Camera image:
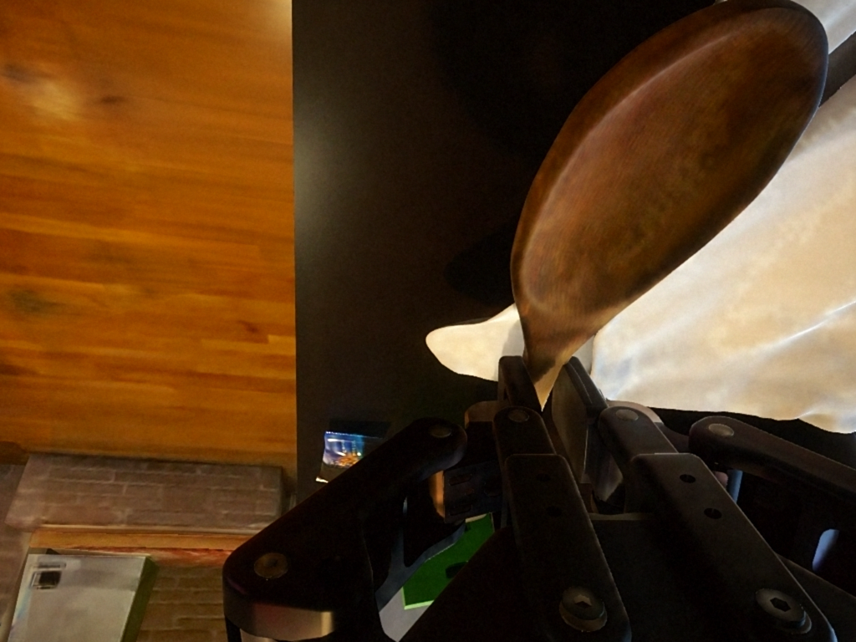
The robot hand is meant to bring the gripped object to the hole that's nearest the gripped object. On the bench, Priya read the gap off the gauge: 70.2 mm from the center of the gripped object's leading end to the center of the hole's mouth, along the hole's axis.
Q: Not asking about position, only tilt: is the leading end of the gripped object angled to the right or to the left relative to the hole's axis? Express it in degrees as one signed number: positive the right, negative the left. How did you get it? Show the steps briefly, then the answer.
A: Leading end at (466, 516)
50 mm back along its center line: (476, 494)
If it were straight, that would be at (478, 494)
The difference has a component of 1.8 px to the left
At about 1.87 px/mm, that's 1.8 / 1.87 = 1.0 mm
Its rear end leans asin(1.0 / 50) = 1° that way, so its leading end points to the right
Answer: 1

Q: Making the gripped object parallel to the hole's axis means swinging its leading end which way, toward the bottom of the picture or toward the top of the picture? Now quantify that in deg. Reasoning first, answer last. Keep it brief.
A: Leading end at (466, 516)
50 mm back along its center line: (476, 494)
If it were straight, that would be at (478, 494)
The difference has a component of 0.1 px toward the bottom of the picture
At about 1.92 px/mm, that's 0.1 / 1.92 = 0.1 mm
Its rear end leans asin(0.1 / 50) = 0° that way
Answer: 0 degrees

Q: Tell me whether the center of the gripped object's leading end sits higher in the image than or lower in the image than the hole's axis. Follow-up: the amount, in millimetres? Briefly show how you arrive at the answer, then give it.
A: Leading end at (466, 516), hole at (454, 526)
Gap along the axis ≈ 70.2 mm
Pushed straight in, it lands at (452, 539)
Its miss has a component of 12.2 px toward the bottom of the picture
Scale that way ≈ 1.46 px/mm
Offset = 12.2 / 1.46 = 8.4 mm
Answer: lower, 8.4 mm

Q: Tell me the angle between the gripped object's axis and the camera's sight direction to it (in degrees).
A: 14 degrees

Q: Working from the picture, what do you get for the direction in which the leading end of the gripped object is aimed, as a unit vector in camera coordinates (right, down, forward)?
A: [-0.06, 0.53, 0.84]

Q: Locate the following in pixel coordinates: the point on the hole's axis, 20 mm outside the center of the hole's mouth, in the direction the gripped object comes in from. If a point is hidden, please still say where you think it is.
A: (457, 520)

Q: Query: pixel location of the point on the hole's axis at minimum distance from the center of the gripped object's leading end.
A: (467, 502)

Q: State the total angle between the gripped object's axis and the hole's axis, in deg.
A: 1 degree
